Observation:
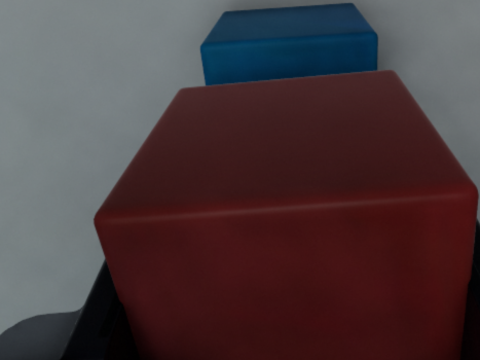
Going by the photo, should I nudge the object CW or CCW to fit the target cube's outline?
Nudge it 2° CW.
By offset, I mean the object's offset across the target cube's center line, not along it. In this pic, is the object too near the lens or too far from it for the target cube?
Too far
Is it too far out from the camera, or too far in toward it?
Too far out from the camera, 2.3 mm.
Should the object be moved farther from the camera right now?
No
